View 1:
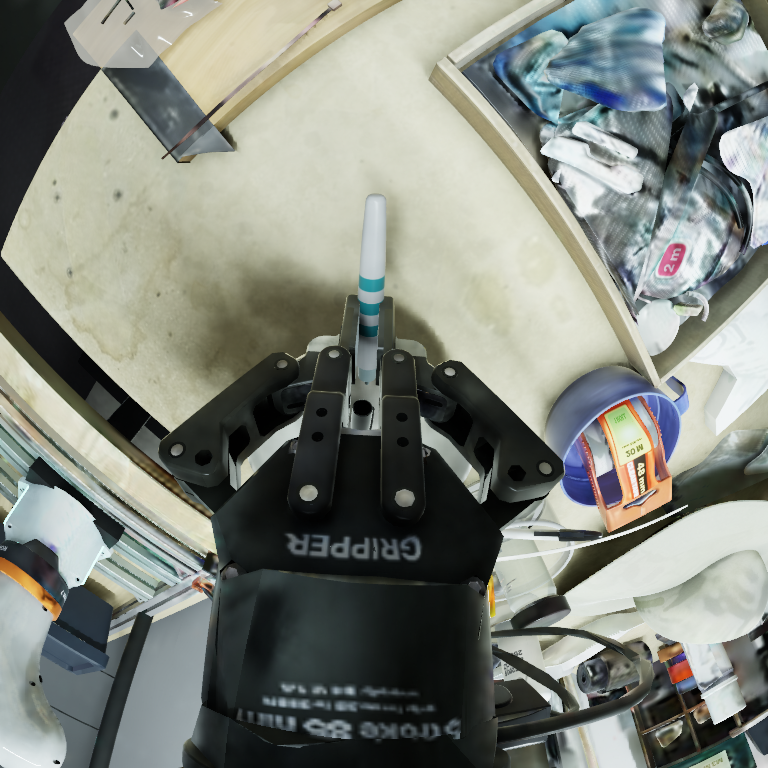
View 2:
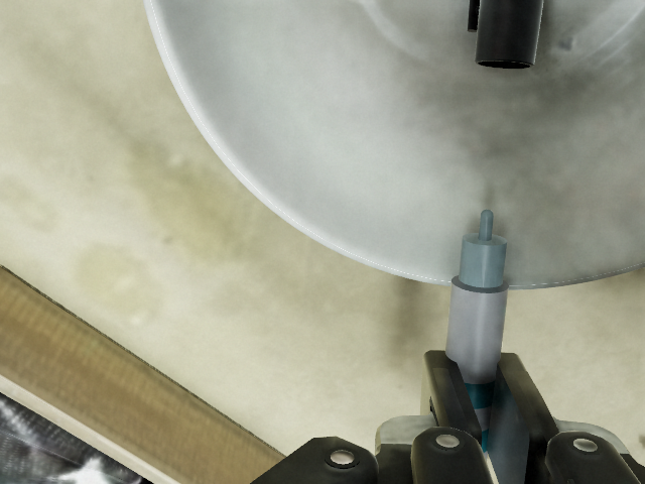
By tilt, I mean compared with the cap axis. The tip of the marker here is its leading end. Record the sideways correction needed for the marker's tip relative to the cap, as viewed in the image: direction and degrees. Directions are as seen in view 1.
Left, 4°

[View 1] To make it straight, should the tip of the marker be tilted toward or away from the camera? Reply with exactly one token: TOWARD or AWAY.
AWAY

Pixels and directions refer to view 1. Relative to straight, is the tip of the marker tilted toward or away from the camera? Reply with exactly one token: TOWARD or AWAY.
TOWARD

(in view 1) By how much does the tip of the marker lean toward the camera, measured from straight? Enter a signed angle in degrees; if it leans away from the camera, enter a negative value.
9°

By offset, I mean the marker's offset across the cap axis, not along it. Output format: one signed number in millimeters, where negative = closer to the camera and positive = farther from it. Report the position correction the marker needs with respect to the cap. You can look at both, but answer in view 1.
3.0

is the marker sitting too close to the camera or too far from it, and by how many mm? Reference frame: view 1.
too close to the camera, 3.0 mm

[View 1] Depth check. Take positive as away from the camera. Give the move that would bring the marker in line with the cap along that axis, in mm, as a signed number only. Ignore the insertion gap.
+3.0

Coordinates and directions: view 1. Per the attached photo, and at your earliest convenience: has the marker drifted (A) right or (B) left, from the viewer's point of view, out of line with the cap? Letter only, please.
A
